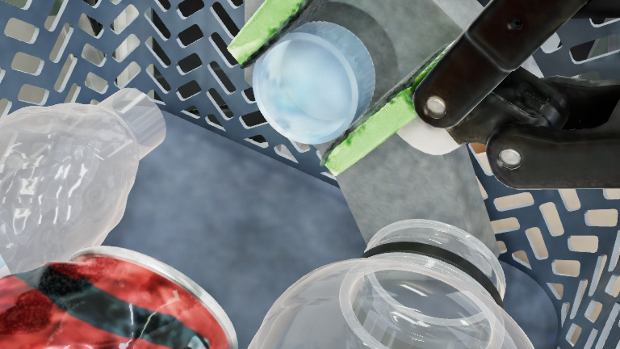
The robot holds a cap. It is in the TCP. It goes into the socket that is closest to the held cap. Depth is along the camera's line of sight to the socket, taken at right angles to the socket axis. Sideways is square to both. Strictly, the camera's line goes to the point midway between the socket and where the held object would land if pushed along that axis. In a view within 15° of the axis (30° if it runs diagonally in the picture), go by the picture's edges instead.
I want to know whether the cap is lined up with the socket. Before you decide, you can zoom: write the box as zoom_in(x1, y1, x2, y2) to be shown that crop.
zoom_in(230, 0, 450, 220)
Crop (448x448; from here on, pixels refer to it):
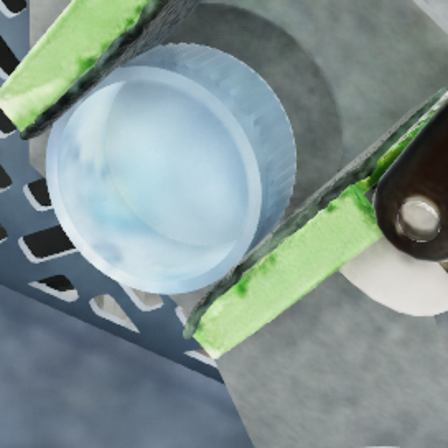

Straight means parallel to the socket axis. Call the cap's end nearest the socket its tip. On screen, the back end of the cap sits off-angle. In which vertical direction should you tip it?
Down

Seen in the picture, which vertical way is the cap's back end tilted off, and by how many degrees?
Up, 4°
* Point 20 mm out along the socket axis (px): (161, 184)
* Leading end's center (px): (198, 149)
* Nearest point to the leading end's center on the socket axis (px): (197, 150)
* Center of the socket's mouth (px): (229, 120)
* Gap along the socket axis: 9.7 mm
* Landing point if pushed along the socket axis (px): (229, 119)
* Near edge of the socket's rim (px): (305, 49)

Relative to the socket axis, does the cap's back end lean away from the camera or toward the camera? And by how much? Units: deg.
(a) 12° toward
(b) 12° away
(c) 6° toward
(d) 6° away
a

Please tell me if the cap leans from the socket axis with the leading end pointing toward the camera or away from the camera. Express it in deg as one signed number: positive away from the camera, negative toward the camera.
12
